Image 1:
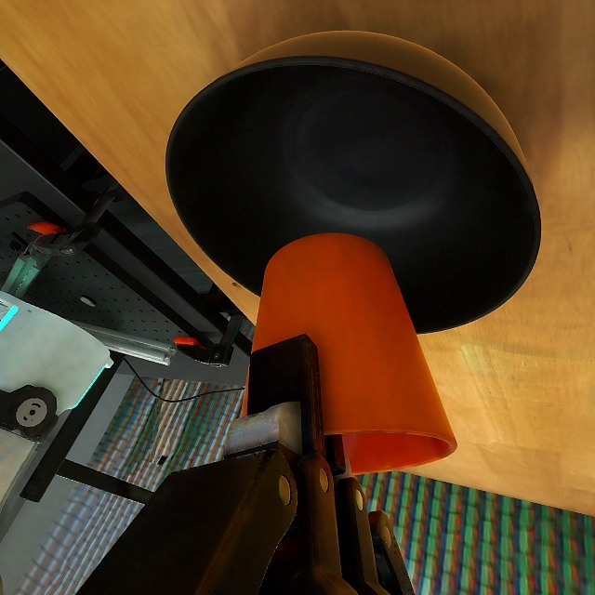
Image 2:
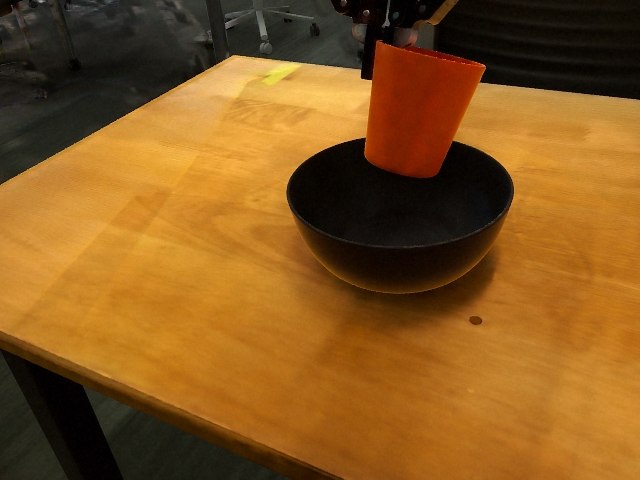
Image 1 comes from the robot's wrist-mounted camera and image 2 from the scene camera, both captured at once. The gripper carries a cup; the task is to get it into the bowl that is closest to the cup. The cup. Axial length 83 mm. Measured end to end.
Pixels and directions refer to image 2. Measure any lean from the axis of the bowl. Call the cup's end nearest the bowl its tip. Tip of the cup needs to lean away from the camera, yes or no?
Yes
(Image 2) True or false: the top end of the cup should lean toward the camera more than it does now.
True
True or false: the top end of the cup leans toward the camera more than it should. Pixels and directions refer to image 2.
False
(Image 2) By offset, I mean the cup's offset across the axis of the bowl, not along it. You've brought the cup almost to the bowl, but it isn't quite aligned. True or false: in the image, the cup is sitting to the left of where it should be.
False
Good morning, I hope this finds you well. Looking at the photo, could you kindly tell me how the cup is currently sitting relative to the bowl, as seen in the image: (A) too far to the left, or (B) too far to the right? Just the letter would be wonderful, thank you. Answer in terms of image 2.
B
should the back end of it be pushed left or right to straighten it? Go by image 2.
left
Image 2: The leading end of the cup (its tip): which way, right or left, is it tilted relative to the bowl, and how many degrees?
Left, 15°
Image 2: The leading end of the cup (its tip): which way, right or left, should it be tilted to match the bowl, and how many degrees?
Right, 15°
